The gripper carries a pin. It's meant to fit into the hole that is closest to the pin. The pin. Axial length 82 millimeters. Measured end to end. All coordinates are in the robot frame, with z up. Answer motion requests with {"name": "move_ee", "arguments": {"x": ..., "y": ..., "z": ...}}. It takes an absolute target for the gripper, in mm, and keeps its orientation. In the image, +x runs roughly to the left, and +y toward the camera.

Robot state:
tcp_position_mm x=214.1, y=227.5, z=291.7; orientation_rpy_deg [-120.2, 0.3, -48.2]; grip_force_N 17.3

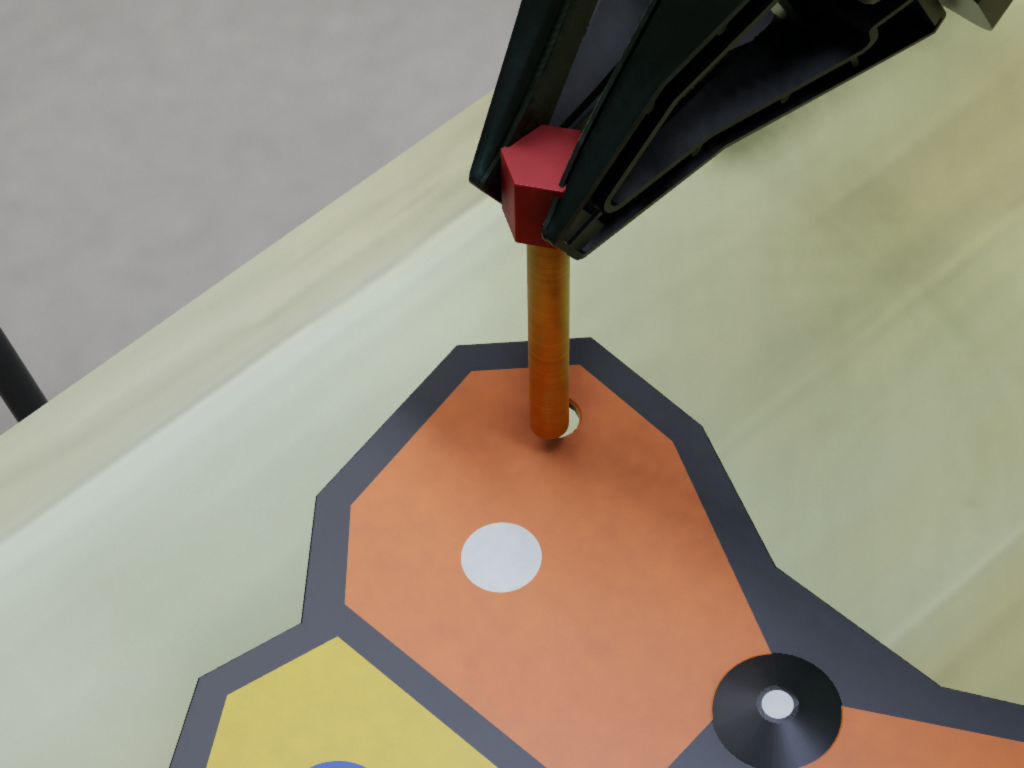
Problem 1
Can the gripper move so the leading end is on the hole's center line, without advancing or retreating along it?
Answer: {"name": "move_ee", "arguments": {"x": 212.2, "y": 222.7, "z": 291.7}}
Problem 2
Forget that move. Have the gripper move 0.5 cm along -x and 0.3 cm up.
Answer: {"name": "move_ee", "arguments": {"x": 209.1, "y": 227.5, "z": 294.7}}
